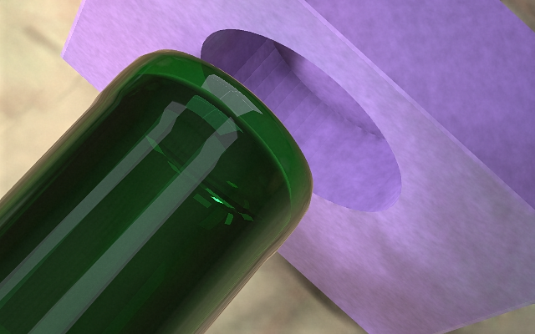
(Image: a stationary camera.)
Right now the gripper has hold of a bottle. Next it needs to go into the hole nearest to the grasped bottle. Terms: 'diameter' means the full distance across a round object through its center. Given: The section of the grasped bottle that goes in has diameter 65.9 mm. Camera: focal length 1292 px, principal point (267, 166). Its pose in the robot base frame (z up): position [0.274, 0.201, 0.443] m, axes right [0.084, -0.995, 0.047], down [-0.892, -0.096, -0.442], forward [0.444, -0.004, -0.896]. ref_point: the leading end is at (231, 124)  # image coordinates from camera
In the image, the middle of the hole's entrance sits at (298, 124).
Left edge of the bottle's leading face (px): (153, 55)
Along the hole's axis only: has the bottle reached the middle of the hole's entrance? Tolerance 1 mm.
No
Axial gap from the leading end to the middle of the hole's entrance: 5.3 mm
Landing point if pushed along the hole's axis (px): (243, 112)
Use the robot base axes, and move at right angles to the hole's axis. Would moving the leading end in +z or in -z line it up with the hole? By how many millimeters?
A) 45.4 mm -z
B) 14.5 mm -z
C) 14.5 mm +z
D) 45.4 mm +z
C
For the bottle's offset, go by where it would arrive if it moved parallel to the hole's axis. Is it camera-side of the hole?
No.
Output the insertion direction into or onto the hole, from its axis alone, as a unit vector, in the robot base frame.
[0.84, -0.54, 0.00]
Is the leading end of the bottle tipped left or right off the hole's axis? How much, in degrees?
0.0°
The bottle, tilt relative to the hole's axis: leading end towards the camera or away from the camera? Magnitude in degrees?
Towards, 0.2°
